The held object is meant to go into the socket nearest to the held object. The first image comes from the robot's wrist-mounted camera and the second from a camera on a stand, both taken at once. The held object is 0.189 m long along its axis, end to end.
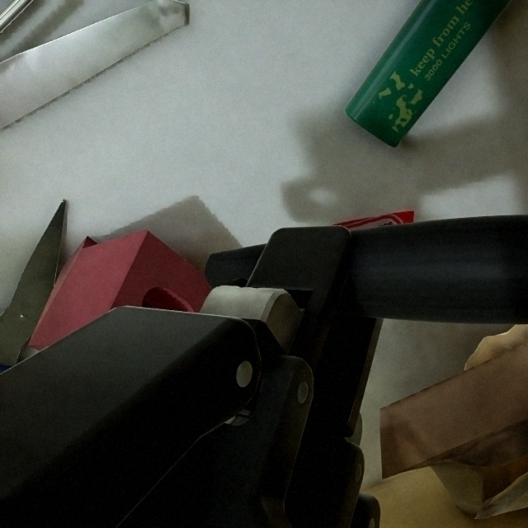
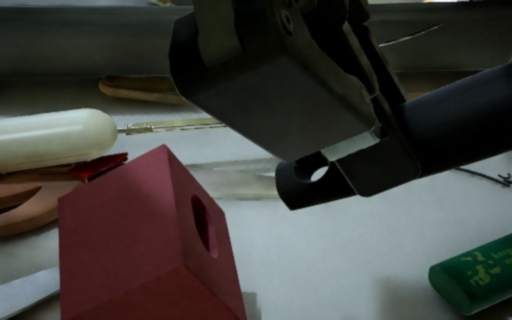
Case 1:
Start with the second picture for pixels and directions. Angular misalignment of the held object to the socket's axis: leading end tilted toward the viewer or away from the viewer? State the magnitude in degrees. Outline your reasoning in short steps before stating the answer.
If it were straight, the held object would be seen about 79° from end-on
It's seen about 72° from end-on
Its tail end leans 79 - 72 = 7° toward the viewer, so its leading end points away from the viewer
Answer: 7° away

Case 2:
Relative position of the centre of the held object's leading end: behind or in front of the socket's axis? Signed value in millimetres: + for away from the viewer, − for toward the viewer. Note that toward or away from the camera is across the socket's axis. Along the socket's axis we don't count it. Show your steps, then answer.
The second picture: leading end at (281, 187), socket at (204, 225)
The first picture: leading end at (218, 277), socket at (170, 315)
Let g be the gap along the axis, d the offset away from the second picture's camera, and s the offset downward in the second picture
s ≈ -0.1 mm
In the second picture it looks 29.1 mm out along the axis: 0.96 g + 0.28 d = 29.1
In the first picture it looks -10.1 mm across the axis (down is positive): -0.98 d - 0.18 s = -10.1
Solving: g = 27.3 mm, d = 10.3 mm
Answer: +10.3

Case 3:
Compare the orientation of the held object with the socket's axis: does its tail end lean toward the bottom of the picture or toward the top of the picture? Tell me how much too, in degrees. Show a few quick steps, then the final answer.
Leading end at (281, 187)
50 mm back along its center line: (419, 137)
If it were straight, that would be at (414, 122)
The difference has a component of 16.0 px toward the bottom of the picture
At about 3.07 px/mm, that's 16.0 / 3.07 = 5.2 mm
Its tail end leans asin(5.2 / 50) = 6° that way, so its leading end points toward the top of the picture
Answer: 6° down
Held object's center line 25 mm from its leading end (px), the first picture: (287, 276)
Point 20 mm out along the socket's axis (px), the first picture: (210, 310)
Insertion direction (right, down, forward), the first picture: [-0.77, 0.14, 0.62]
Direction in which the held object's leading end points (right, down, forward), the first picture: [-0.85, 0.03, 0.53]
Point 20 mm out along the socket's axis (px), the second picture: (256, 199)
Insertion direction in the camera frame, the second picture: [-0.88, 0.44, 0.20]
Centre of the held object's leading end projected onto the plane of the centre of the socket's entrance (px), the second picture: (211, 221)
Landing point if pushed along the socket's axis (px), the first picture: (163, 286)
